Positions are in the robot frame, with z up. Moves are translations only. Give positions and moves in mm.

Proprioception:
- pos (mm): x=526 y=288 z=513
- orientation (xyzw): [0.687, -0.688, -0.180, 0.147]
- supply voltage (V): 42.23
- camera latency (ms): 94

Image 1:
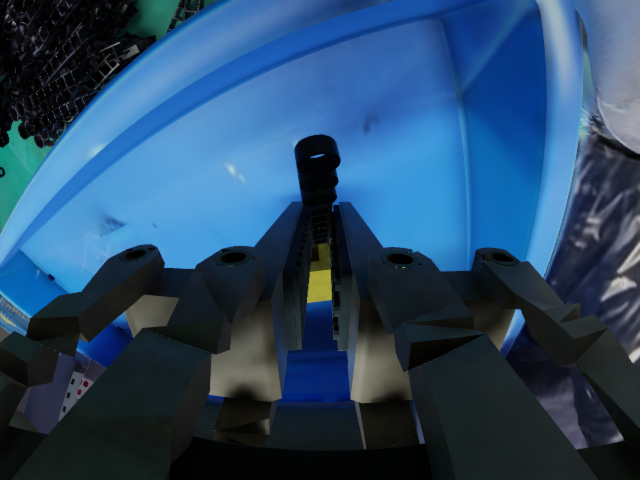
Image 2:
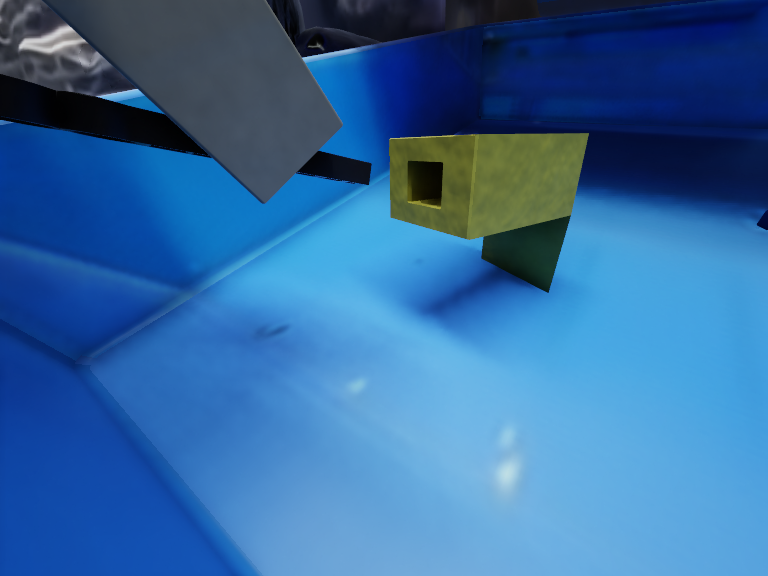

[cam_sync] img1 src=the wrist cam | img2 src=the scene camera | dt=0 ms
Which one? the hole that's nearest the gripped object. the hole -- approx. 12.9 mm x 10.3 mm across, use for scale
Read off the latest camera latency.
94 ms
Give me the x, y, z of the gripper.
x=526 y=288 z=513
